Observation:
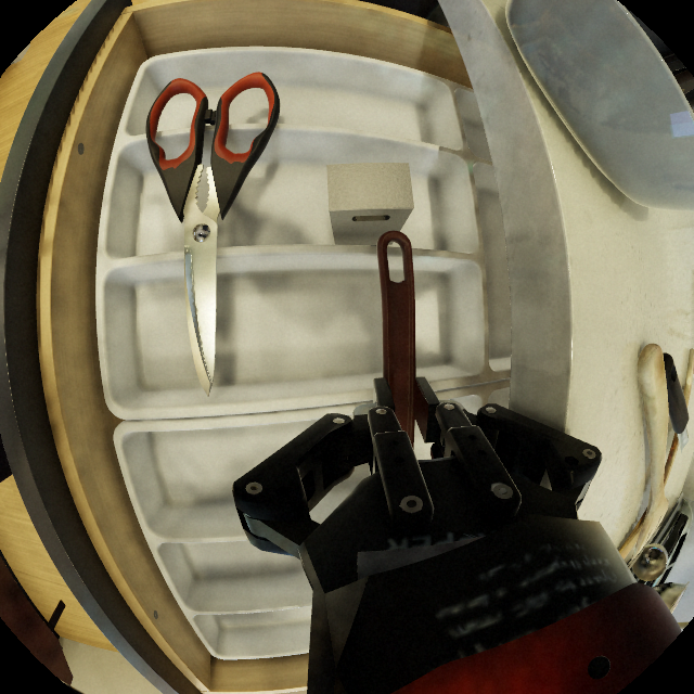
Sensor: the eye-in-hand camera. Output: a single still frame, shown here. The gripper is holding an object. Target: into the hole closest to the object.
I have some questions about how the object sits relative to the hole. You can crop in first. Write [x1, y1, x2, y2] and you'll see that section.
[270, 190, 460, 380]
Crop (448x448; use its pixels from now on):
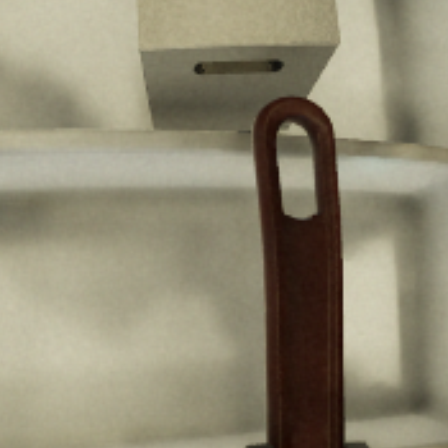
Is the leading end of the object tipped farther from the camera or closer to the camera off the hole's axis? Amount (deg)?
0.4° closer
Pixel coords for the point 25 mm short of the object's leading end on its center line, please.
x=297, y=198
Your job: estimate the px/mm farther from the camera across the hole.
1.3
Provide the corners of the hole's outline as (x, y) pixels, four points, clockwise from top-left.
x=193, y=62, x=286, y=59, x=280, y=72, x=193, y=75
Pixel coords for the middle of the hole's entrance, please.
x=238, y=67
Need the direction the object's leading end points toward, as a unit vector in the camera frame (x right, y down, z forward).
[-0.05, -0.99, -0.10]
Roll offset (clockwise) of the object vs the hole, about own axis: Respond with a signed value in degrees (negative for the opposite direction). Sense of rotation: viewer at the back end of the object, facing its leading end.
8.1
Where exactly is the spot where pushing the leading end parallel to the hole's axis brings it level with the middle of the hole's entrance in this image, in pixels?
x=287, y=66
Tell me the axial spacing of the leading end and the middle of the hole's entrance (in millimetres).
7.9
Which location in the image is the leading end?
x=290, y=96
